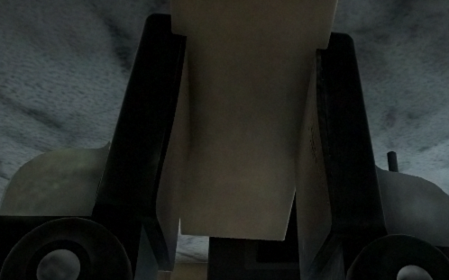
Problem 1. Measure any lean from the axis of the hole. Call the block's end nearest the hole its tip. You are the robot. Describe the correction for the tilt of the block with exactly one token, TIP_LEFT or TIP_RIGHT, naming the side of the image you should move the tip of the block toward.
TIP_RIGHT
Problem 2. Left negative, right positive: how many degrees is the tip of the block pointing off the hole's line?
-6°
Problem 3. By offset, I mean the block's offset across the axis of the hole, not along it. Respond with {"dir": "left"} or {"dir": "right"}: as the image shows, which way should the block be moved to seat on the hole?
{"dir": "right"}
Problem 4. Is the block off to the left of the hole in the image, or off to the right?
It's off to the left.
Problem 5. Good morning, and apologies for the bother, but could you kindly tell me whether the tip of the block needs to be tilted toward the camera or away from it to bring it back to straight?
Away
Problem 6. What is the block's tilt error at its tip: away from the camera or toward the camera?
The tip is off by 23° toward the camera.
